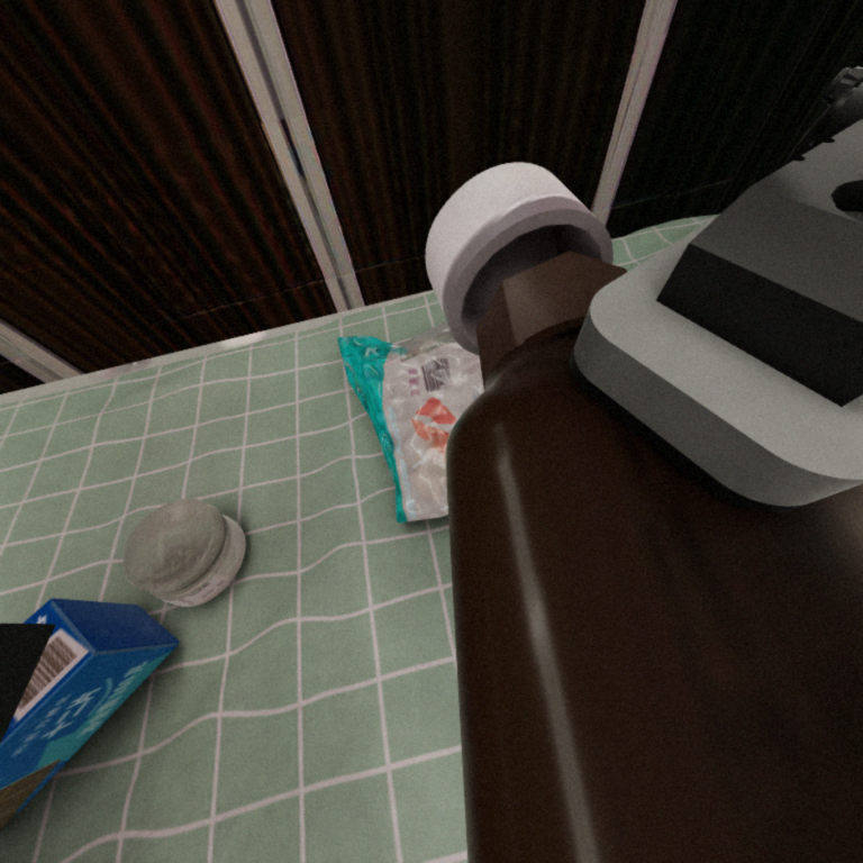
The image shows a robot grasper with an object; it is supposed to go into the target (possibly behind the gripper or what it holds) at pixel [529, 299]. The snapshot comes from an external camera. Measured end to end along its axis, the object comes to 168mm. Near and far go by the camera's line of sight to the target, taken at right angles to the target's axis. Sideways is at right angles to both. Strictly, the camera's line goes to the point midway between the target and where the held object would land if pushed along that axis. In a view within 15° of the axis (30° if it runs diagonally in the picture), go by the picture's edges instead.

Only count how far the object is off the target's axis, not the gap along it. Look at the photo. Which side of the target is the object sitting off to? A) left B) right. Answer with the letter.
B
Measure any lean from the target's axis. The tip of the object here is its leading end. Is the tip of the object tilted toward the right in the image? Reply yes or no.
yes
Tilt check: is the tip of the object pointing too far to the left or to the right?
right
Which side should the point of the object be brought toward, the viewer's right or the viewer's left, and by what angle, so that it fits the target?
The viewer's left, 11.1°
